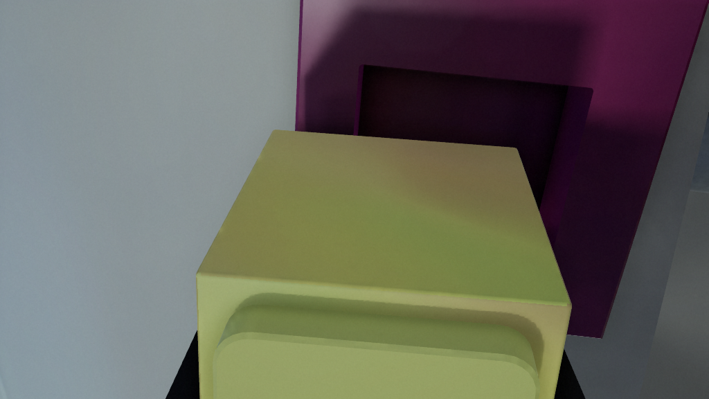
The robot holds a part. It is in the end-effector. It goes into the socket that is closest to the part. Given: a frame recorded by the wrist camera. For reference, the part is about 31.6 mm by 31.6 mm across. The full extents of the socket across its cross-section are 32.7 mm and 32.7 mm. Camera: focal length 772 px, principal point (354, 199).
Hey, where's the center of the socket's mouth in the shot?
(459, 178)

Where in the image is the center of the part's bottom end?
(385, 247)

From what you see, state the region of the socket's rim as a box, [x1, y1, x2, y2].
[343, 64, 594, 277]

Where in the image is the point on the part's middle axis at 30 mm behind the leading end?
(374, 382)

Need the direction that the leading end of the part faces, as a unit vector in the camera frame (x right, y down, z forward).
[0.07, -0.40, 0.91]

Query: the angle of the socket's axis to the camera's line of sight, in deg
29 degrees

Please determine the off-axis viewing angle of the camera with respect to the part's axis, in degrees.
27 degrees

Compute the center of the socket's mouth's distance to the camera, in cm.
11.7 cm

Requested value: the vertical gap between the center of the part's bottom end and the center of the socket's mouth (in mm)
15 mm

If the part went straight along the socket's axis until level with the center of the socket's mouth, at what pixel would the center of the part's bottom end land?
(390, 192)

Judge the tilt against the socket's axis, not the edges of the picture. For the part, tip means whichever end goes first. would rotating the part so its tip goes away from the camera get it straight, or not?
no

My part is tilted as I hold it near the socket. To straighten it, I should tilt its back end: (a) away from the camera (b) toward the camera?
a

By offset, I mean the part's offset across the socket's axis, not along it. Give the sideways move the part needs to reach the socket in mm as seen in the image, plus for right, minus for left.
+10 mm

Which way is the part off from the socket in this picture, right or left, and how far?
Left, 10 mm

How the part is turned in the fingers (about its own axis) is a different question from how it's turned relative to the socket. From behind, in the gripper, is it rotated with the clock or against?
with

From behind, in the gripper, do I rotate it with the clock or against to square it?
against

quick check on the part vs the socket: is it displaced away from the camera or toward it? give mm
away from the camera, 3 mm

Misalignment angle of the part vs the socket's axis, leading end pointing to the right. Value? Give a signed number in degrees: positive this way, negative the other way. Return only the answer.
-1

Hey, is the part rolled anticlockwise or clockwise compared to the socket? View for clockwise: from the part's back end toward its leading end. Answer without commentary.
anticlockwise
